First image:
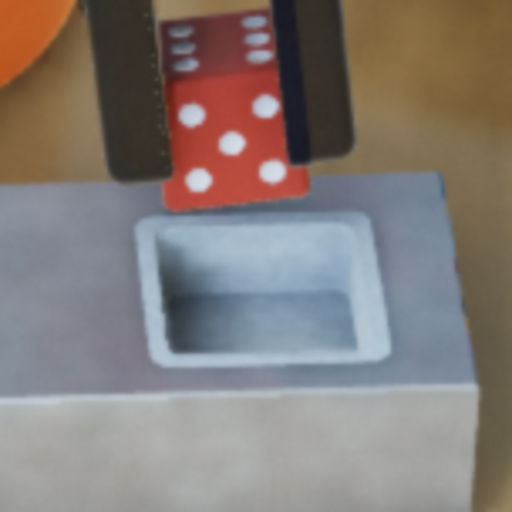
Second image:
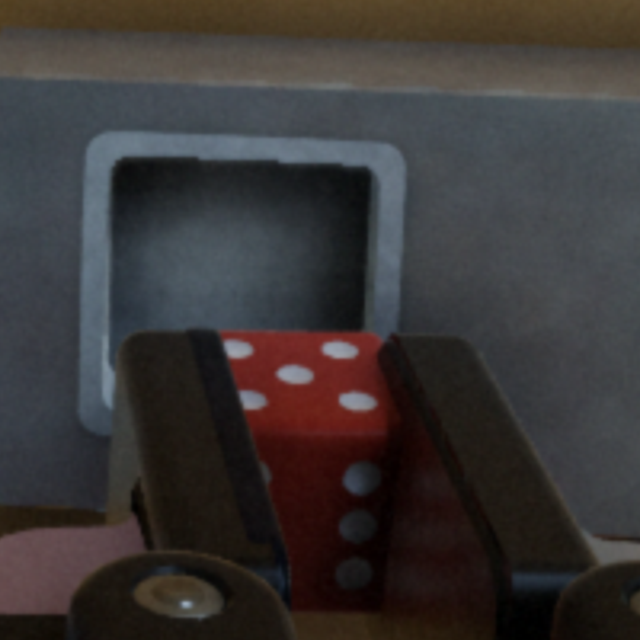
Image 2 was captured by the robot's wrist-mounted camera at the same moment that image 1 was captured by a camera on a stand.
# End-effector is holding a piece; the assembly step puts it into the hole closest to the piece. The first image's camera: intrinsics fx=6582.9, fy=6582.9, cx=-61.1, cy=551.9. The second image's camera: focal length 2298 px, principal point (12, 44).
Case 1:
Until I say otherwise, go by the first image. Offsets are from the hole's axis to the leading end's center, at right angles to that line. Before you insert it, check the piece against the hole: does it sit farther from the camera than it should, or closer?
Farther

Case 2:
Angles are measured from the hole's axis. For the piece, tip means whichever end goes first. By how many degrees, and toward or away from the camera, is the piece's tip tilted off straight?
9.0 degrees, toward the camera.

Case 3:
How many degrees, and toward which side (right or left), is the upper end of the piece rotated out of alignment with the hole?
7.4° to the left

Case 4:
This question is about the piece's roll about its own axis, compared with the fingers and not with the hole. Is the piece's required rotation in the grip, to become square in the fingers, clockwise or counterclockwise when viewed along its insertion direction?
Clockwise

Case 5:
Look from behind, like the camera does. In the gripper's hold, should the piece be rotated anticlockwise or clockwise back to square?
It should be rotated clockwise by 1.8 degrees.

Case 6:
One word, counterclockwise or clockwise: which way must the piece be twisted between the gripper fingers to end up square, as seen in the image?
clockwise

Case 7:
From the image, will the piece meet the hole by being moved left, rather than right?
No

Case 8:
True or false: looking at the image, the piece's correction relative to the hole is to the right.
True

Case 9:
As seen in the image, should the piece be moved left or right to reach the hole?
Right
